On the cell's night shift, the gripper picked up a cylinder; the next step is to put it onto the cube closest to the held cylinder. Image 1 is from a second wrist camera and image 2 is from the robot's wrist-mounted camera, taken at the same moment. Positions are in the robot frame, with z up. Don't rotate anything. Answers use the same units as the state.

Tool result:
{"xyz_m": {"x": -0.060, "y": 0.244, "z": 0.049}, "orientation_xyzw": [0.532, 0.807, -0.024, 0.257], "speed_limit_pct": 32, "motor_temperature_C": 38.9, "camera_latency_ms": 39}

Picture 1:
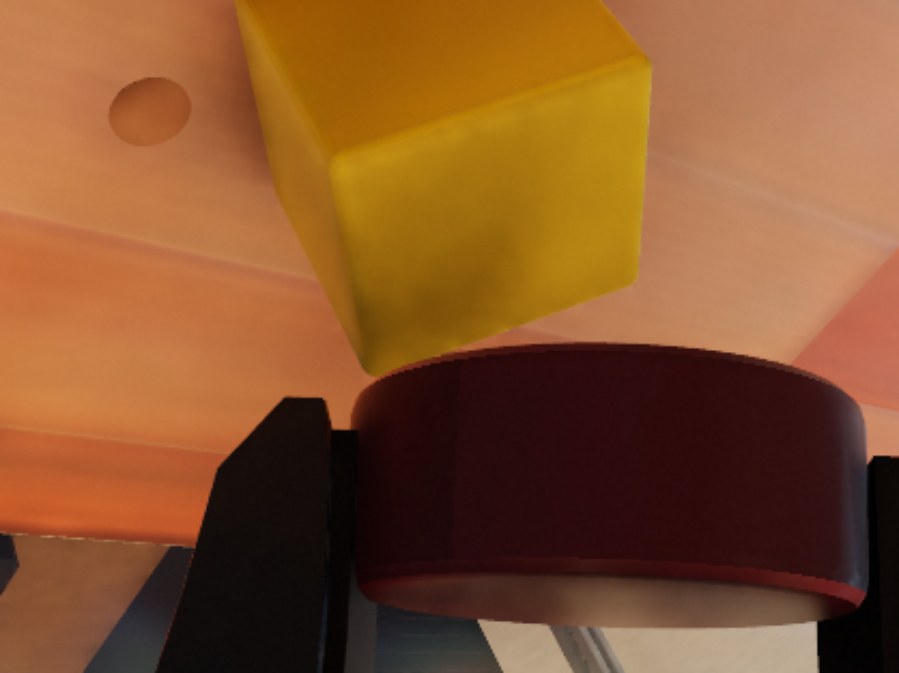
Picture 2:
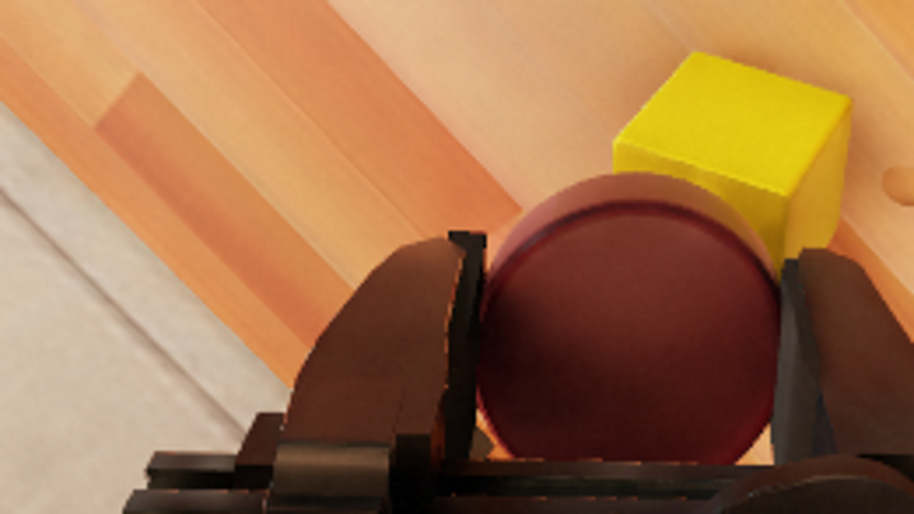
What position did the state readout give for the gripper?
{"x": -0.060, "y": 0.244, "z": 0.049}

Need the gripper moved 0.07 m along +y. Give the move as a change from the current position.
{"x": 0.000, "y": 0.070, "z": 0.000}
